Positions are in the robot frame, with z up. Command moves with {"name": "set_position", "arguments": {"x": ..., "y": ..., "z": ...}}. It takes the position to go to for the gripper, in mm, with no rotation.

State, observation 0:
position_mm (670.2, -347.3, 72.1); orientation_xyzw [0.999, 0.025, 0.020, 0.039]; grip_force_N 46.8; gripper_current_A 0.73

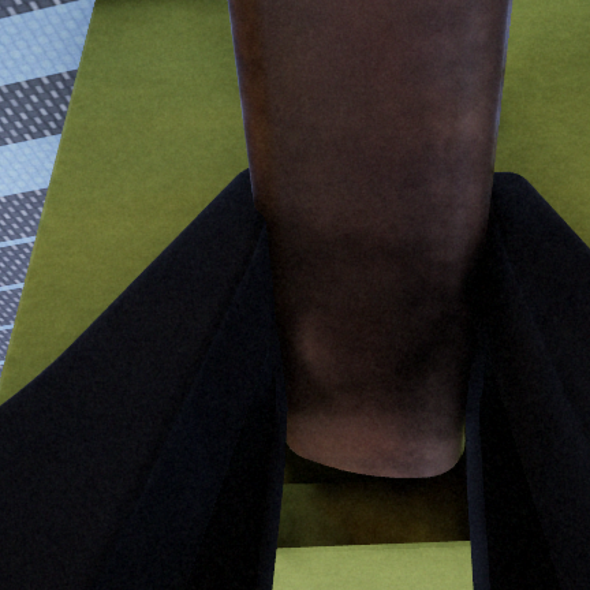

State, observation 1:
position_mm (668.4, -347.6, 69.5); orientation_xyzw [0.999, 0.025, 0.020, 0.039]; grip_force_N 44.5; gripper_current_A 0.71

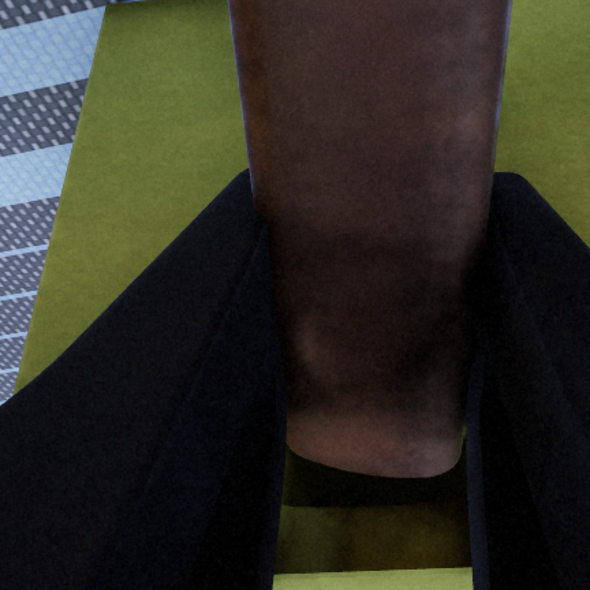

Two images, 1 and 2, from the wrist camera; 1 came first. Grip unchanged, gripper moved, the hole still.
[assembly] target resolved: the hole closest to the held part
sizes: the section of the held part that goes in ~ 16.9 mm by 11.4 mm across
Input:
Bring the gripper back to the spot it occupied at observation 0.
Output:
{"name": "set_position", "arguments": {"x": 670.2, "y": -347.3, "z": 72.1}}
